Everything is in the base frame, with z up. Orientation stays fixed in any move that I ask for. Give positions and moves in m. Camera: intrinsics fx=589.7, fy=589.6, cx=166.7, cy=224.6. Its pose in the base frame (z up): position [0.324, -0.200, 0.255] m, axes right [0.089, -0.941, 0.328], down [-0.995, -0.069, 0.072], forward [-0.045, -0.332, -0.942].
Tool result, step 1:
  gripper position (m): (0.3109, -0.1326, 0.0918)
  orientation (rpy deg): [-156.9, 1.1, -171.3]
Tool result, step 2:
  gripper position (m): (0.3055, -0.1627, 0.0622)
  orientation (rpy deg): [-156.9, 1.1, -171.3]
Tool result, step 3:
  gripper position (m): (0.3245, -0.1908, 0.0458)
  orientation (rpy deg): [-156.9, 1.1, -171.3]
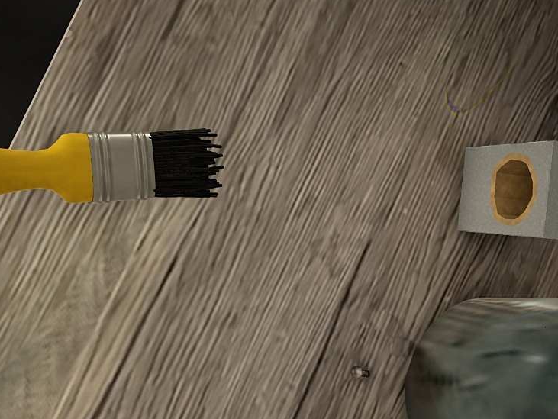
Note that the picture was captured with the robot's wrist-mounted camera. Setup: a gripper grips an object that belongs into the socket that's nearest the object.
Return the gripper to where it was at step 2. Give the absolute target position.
(0.3055, -0.1627, 0.0622)

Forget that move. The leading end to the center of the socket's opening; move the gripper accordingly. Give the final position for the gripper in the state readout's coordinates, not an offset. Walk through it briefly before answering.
Now at (0.3245, -0.1908, 0.0458)
Move by (0.0043, -0.1729, -0.0039)
x: 0.3245 + 0.0043 = 0.3288
y: -0.1908 - 0.1729 = -0.3637
z: 0.0458 - 0.0039 = 0.0419
Answer: (0.3288, -0.3637, 0.0419)

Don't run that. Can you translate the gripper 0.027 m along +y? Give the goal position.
(0.3245, -0.1638, 0.0458)
